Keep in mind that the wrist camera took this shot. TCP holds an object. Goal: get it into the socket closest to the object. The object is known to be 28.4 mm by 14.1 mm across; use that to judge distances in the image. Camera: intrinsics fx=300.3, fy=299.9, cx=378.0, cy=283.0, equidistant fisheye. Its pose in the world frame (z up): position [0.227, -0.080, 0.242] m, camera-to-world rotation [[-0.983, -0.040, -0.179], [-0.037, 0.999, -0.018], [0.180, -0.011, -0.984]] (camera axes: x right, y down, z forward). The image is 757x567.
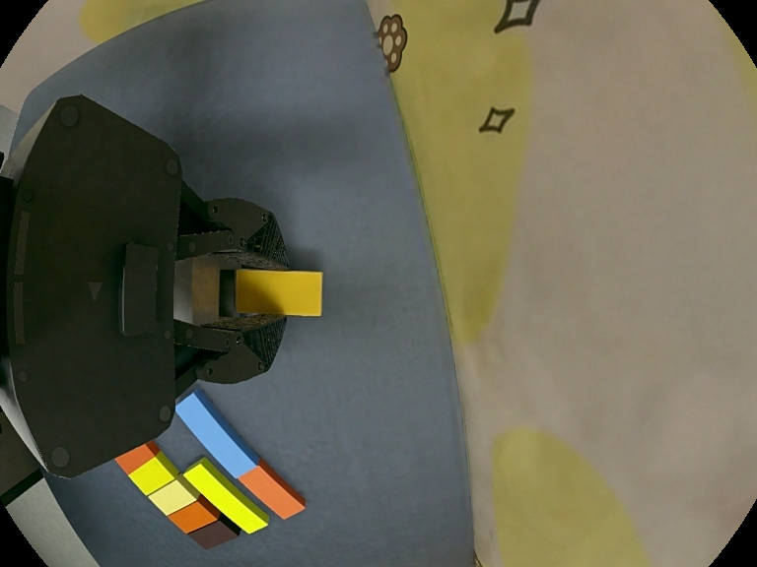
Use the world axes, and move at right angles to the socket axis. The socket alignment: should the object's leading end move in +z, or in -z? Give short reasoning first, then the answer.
Move down in the image ≈ 3.0 mm, along [0.01, 1.00, 0.03]
Move away from the camera ≈ -6.0 mm, along [-0.23, 0.03, -0.97]
z: 3.0 × 0.03 + -6.0 × -0.97 = 5.9 mm
Final answer: +z
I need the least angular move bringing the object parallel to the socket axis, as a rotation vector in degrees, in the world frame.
[0, 11, 0]
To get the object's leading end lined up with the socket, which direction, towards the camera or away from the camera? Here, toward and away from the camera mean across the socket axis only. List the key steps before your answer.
Leading end at (238,290), socket at (226,294)
Gap along the axis ≈ 6.2 mm
Pushed straight in, it lands at (231,289)
Its miss has a component of 4.4 px away from the camera
Scale that way ≈ 0.74 px/mm
Offset = 4.4 / 0.74 = 5.9 mm
Final answer: Towards
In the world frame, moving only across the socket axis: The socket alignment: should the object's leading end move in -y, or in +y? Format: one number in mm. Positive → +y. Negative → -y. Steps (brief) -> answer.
Move down in the image ≈ 3.0 mm, along [0.01, 1.00, 0.03]
Move away from the camera ≈ -6.0 mm, along [-0.23, 0.03, -0.97]
y: 3.0 × 1.0 + -6.0 × 0.03 = 2.8 mm
Final answer: 2.8
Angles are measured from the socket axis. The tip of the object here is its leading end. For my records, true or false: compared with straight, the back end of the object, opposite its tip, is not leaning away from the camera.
False
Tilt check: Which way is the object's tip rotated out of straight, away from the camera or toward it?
The tip is rotated 11° toward the camera.
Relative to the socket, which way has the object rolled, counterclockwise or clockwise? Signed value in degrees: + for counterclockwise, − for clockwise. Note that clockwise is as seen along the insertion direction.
5
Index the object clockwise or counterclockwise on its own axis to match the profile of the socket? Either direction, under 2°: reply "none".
Clockwise
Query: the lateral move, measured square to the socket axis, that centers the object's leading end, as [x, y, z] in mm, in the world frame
[1.4, 2.8, 5.9]
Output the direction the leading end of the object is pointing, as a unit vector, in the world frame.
[1.00, 0.00, -0.03]
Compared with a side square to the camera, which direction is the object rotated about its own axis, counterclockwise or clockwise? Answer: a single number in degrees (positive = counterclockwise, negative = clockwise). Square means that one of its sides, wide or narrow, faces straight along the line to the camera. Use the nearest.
6
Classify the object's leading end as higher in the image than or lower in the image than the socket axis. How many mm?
3.0 mm higher
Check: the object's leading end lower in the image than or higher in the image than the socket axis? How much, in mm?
3.0 mm higher
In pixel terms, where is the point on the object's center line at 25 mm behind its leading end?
(273,291)
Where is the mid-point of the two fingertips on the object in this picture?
(281,292)
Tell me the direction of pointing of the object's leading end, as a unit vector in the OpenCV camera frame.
[-0.99, -0.04, -0.14]
